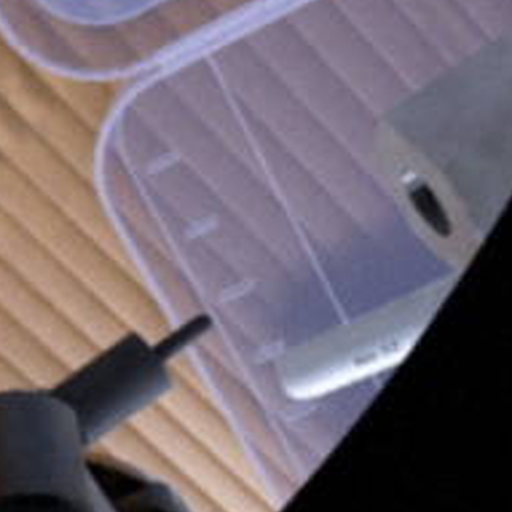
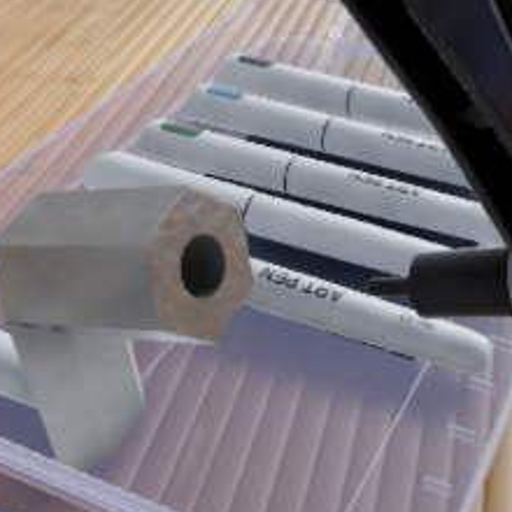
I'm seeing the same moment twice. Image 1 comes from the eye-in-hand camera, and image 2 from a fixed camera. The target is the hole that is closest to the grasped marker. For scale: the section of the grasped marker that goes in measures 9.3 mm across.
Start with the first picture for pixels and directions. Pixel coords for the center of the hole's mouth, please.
[426, 203]

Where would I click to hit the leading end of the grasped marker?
[210, 317]

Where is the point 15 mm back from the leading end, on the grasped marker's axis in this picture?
[119, 383]

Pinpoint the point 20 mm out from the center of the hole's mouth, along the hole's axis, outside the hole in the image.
[298, 287]

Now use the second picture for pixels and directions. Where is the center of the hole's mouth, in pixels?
[203, 266]

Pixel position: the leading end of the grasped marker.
[368, 287]

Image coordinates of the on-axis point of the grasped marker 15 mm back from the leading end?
[460, 282]

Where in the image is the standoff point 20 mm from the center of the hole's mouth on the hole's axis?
[304, 267]

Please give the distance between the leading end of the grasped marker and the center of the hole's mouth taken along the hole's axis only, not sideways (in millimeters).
31.8 mm

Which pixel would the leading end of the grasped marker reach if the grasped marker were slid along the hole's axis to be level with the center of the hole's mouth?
[198, 283]

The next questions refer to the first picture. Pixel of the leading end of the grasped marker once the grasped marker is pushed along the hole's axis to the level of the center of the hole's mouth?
[413, 184]

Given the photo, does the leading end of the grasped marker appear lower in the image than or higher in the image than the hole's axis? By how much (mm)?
Higher, 3.0 mm

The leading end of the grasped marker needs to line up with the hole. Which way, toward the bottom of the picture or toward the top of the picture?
Down

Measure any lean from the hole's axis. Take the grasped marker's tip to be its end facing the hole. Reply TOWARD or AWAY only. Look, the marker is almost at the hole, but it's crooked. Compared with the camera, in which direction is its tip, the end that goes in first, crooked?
AWAY

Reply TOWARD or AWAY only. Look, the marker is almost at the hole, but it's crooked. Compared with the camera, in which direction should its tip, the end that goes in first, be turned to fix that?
TOWARD

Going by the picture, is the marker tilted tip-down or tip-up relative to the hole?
tip-up

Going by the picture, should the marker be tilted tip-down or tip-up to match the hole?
tip-down

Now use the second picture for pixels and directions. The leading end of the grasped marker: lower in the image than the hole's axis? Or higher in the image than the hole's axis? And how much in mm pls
Lower, 2.8 mm

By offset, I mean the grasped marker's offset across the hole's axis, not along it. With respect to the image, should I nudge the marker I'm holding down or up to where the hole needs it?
up

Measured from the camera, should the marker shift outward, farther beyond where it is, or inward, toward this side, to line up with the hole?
Outward

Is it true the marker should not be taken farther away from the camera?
No
